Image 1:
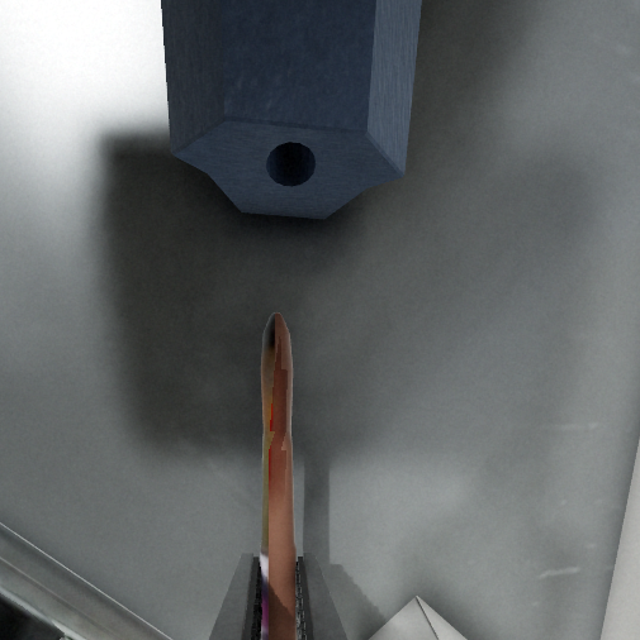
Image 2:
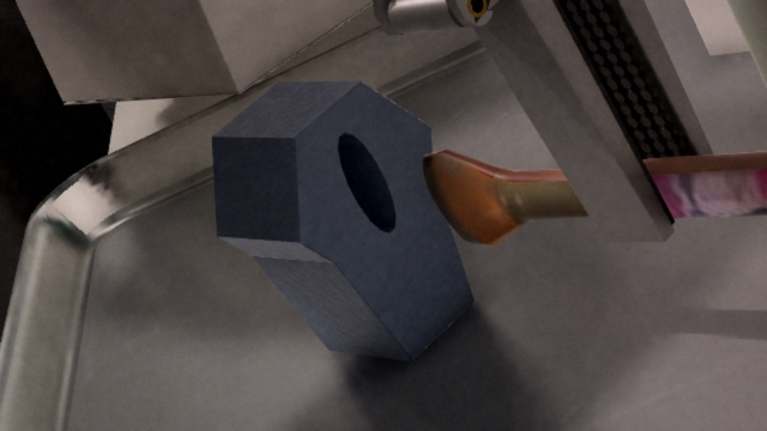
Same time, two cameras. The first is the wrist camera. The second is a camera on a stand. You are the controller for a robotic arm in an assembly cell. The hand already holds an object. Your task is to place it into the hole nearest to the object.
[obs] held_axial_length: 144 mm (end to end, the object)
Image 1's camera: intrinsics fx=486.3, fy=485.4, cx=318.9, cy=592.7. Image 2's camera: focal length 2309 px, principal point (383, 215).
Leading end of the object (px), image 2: (437, 199)
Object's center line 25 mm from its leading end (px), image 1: (277, 406)
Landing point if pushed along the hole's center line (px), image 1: (277, 168)
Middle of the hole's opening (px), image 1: (290, 166)
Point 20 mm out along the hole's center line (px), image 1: (289, 258)

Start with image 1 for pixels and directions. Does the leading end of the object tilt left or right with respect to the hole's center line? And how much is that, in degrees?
1.2° left

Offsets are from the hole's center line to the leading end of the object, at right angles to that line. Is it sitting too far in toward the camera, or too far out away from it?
Too far out away from it

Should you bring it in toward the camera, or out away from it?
In toward the camera
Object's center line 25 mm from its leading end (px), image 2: (494, 197)
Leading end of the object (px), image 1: (276, 315)
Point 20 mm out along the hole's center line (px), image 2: (410, 184)
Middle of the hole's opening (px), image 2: (367, 183)
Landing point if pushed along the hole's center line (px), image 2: (363, 196)

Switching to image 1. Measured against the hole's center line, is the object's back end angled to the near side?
Yes

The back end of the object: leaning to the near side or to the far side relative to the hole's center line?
Near side
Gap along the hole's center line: 34.1 mm

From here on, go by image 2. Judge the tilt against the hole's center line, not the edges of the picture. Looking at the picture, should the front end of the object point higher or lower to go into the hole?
higher

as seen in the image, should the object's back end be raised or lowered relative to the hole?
it should be lowered.
